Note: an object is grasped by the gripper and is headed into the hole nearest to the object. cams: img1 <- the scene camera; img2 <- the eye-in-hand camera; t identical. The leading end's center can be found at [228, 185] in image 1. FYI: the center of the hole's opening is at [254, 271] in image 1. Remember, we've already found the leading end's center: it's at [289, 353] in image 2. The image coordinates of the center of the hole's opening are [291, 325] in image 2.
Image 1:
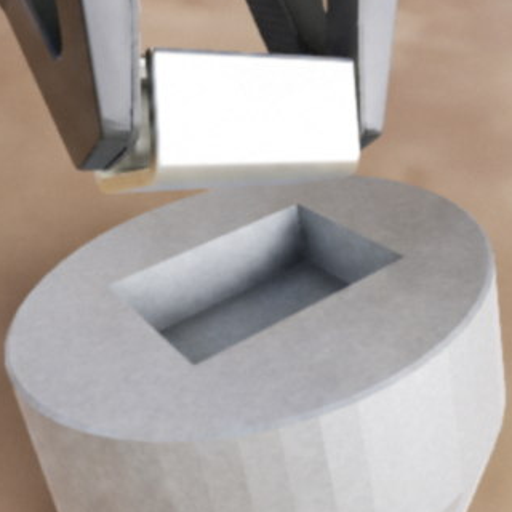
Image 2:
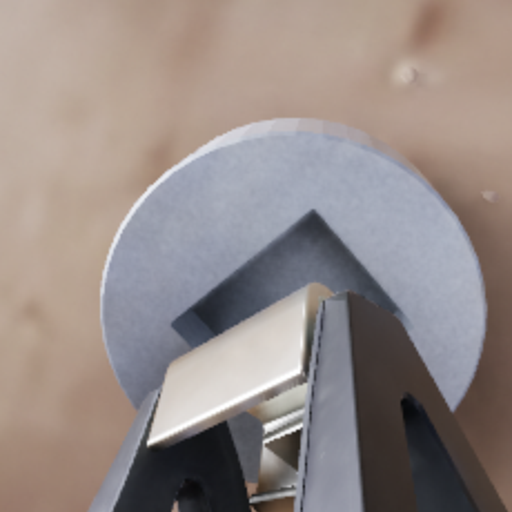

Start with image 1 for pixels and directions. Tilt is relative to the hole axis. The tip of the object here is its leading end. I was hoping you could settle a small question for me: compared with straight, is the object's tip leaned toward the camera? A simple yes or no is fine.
Yes
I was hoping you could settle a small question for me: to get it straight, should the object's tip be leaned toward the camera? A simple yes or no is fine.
No
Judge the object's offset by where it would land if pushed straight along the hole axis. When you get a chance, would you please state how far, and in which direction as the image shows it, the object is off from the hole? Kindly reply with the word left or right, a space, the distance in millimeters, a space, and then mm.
left 1 mm
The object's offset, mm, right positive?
-1 mm
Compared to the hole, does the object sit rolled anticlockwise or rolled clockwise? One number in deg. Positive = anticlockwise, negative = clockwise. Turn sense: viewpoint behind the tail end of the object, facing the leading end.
0
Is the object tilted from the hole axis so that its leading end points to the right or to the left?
left
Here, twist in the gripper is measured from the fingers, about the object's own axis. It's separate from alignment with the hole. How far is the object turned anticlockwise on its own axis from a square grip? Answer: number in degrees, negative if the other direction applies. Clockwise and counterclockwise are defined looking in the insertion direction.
2
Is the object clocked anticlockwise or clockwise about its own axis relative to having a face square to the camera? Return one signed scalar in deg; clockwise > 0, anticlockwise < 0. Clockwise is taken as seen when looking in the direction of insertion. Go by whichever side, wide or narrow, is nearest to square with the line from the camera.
-26
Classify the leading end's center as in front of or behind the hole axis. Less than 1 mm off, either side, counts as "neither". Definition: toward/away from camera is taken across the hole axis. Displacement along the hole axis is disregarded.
in front
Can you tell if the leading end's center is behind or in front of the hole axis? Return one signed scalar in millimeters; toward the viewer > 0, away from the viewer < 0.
2
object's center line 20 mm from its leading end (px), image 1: [219, 54]
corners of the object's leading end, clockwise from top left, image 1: [96, 194], [156, 185], [359, 175], [280, 185]
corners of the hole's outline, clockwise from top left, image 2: [169, 324], [313, 207], [415, 327], [272, 431]
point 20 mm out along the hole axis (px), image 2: [285, 377]
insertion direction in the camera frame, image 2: [0.02, -0.26, 0.96]
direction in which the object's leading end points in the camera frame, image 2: [0.05, -0.65, 0.76]
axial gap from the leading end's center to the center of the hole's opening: 17 mm
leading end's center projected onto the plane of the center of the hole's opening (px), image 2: [294, 314]
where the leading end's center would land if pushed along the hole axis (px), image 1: [248, 279]
